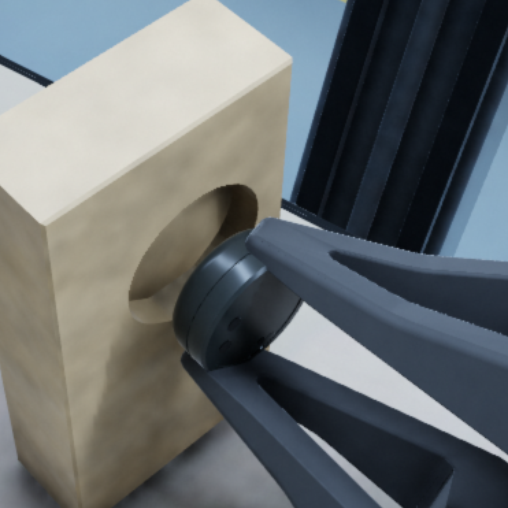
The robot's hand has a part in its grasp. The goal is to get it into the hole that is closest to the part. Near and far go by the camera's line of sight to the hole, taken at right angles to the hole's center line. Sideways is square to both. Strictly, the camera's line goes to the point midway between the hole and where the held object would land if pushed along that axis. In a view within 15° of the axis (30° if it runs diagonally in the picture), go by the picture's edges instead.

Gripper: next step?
It's lined up and straight, so push it straight in.
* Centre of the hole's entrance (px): (194, 256)
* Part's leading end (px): (216, 276)
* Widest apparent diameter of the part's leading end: 129 px
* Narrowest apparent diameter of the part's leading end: 55 px
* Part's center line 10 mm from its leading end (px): (250, 307)
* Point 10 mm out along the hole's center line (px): (228, 286)
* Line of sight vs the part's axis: 65°
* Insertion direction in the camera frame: [-0.67, -0.57, 0.48]
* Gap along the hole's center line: 6.3 mm
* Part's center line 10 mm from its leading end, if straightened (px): (251, 307)
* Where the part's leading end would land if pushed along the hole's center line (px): (195, 257)
